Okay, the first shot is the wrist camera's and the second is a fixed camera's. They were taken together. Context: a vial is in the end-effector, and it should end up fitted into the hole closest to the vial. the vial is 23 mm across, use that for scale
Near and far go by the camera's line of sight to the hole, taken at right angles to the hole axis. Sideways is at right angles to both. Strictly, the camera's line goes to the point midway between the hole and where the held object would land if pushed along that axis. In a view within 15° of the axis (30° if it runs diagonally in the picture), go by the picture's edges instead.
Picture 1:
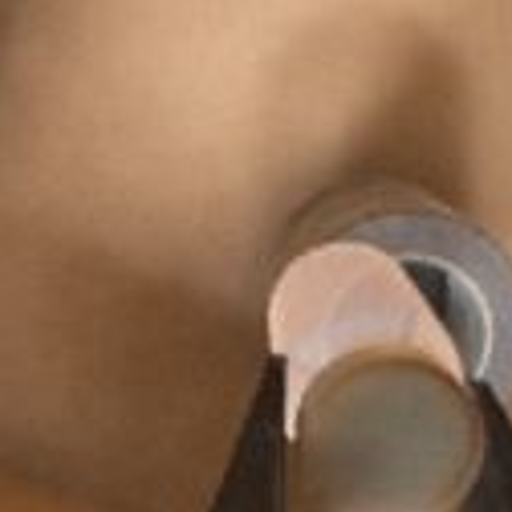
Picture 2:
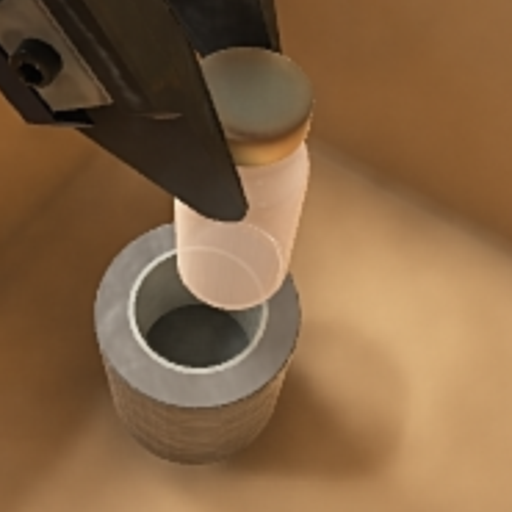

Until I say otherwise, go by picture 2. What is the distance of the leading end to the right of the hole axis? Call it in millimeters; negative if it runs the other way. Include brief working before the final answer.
Leading end at (232, 262), hole at (198, 306)
Gap along the axis ≈ 1.3 mm
Pushed straight in, it lands at (231, 265)
Its miss has a component of 29.7 px to the right
Scale that way ≈ 4.81 px/mm
Offset = 29.7 / 4.81 = 6.2 mm
Final answer: 6.2
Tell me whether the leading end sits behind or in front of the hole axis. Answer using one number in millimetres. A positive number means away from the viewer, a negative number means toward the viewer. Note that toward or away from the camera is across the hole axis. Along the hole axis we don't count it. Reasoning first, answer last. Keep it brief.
Picture 2: leading end at (232, 262), hole at (198, 306)
Picture 1: leading end at (343, 312), hole at (407, 339)
Let g be the gap along the axis, d the offset away from picture 2's camera, and s the offset to the right in picture 2
s ≈ 6.2 mm
In picture 2 it looks 9.3 mm out along the axis: 0.42 g + 0.9 d - 0.05 s = 9.3
In picture 1 it looks -8.9 mm out along the axis: 0.34 g - 0.41 d - 0.84 s = -8.9
Solving: g = 1.3 mm, d = 10.1 mm
Final answer: 10.1
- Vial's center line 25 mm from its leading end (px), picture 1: (362, 365)
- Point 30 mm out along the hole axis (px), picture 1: (448, 408)
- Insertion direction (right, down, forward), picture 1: [-0.12, -0.27, 0.95]
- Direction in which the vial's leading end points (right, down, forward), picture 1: [-0.11, -0.29, 0.95]
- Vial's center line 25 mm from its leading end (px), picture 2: (238, 193)
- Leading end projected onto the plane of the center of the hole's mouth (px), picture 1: (342, 310)
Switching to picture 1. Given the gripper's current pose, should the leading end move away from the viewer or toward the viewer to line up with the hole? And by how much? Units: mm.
Away, 9.5 mm
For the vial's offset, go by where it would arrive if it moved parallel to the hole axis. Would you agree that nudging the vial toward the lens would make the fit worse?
Yes
